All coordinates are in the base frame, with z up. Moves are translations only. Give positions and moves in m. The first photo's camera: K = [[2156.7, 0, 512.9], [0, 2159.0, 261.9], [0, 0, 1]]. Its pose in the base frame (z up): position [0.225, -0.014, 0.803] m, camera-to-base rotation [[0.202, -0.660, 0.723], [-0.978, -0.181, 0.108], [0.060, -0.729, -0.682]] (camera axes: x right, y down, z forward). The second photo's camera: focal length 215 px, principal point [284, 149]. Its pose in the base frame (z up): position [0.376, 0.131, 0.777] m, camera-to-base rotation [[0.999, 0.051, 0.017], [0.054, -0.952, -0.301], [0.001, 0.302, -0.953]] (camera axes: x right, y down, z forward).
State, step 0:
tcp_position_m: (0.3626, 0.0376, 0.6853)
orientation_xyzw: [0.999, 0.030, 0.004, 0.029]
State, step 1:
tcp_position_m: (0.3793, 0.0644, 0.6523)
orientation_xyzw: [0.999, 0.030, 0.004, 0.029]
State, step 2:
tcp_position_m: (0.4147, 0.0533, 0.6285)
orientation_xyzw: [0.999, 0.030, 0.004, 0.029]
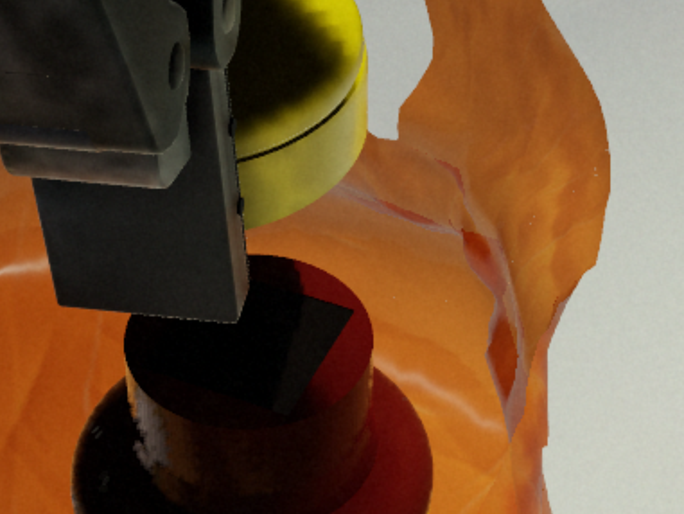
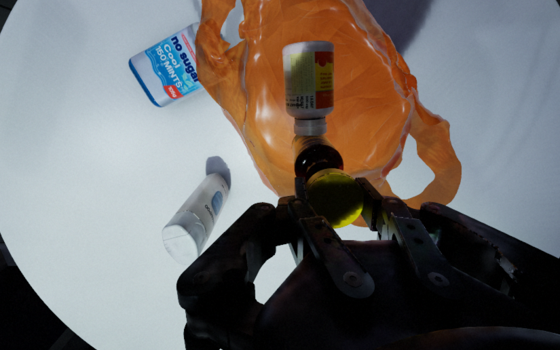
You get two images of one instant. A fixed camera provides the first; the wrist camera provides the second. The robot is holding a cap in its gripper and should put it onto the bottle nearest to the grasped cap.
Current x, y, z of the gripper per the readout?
(0.4147, 0.0533, 0.6285)
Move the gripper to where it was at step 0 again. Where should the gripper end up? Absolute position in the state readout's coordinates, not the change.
(0.3626, 0.0376, 0.6853)
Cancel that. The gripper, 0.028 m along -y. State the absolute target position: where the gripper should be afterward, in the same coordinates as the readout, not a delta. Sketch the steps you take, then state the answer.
Now at (0.4147, 0.0533, 0.6285)
Move by (0.0000, -0.0280, 0.0000)
x: 0.4147 + 0.0000 = 0.4147
y: 0.0533 - 0.0280 = 0.0253
z: 0.6285 + 0.0000 = 0.6285
Final answer: (0.4147, 0.0253, 0.6285)
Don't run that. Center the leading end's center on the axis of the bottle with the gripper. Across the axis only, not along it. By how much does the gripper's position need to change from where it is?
(0.0015, -0.0046, 0.0000)
